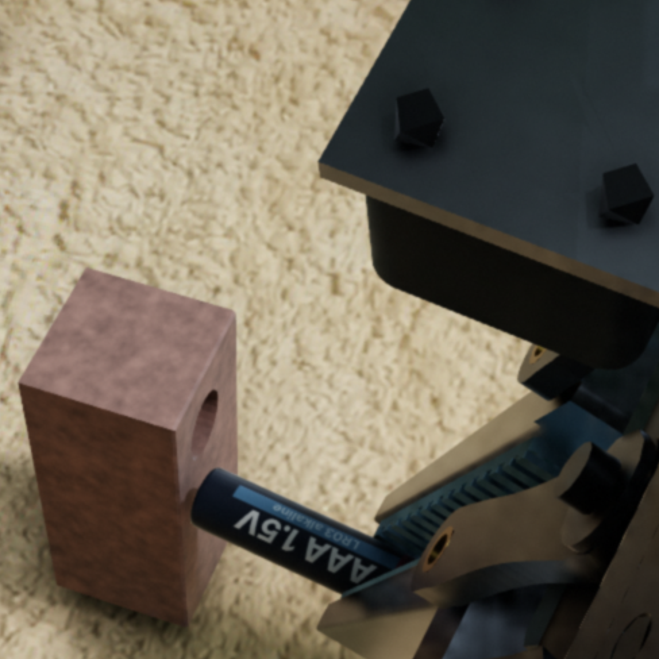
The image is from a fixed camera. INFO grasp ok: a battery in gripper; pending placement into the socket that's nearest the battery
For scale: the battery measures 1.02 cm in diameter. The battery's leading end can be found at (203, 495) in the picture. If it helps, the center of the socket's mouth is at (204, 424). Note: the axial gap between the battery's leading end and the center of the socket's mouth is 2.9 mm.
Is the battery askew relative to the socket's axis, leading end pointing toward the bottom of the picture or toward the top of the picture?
Up
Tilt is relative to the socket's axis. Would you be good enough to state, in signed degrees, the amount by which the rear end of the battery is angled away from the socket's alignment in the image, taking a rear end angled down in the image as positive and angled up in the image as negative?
+6.9°
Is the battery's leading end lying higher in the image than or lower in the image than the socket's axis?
Lower
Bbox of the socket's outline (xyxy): [191, 389, 218, 459]
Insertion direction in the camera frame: [-0.94, -0.31, 0.17]
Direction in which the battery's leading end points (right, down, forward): [-0.88, -0.42, 0.20]
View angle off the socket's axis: 75.7 degrees
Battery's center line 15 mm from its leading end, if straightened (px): (290, 522)
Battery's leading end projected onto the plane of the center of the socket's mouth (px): (186, 489)
